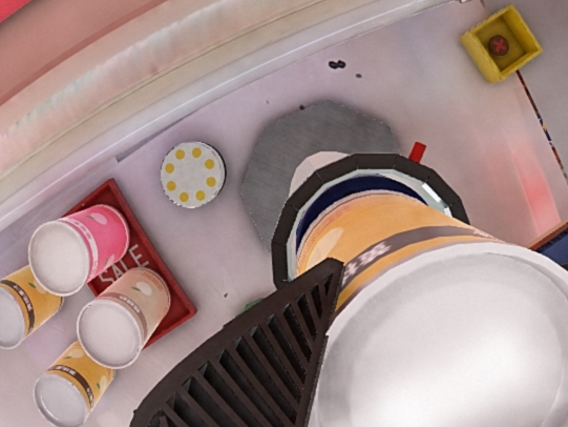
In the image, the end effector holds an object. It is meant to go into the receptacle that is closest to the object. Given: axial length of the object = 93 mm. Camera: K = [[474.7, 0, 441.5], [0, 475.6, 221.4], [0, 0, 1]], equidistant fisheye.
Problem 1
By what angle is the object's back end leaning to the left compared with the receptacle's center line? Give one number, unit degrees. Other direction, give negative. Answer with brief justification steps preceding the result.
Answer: Leading end at (378, 272)
50 mm back along its center line: (412, 321)
If it were straight, that would be at (409, 321)
The difference has a component of 2.2 px to the right
At about 3.63 px/mm, that's 2.2 / 3.63 = 0.6 mm
Its back end leans asin(0.6 / 50) = 1° that way, so its leading end points to the left
Final answer: -1
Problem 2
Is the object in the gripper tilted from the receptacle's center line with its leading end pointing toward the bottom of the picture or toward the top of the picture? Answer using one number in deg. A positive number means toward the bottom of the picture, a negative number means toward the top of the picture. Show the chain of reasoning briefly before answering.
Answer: Leading end at (378, 272)
50 mm back along its center line: (412, 321)
If it were straight, that would be at (409, 321)
The difference has a component of 0.5 px toward the bottom of the picture
At about 3.44 px/mm, that's 0.5 / 3.44 = 0.1 mm
Its back end leans asin(0.1 / 50) = 0° that way
Final answer: 0
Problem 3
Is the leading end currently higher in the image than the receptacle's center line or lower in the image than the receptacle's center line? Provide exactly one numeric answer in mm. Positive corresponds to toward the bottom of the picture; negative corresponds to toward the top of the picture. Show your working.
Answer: Leading end at (378, 272), receptacle at (376, 258)
Gap along the axis ≈ 3.5 mm
Pushed straight in, it lands at (376, 270)
Its miss has a component of 12.3 px toward the bottom of the picture
Scale that way ≈ 2.59 px/mm
Offset = 12.3 / 2.59 = 4.7 mm
Final answer: 4.7
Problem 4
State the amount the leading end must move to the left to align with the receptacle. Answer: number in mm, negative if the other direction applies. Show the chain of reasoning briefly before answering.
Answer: Leading end at (378, 272), receptacle at (376, 258)
Gap along the axis ≈ 3.5 mm
Pushed straight in, it lands at (376, 270)
Its miss has a component of 0.6 px to the left
Scale that way ≈ 2.64 px/mm
Offset = 0.6 / 2.64 = 0.2 mm
Final answer: -0.2
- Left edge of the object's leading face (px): (294, 278)
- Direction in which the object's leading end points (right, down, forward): [-0.31, -0.16, 0.94]
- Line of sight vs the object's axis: 19 degrees
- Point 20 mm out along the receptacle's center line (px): (386, 272)
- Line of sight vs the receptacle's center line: 17 degrees
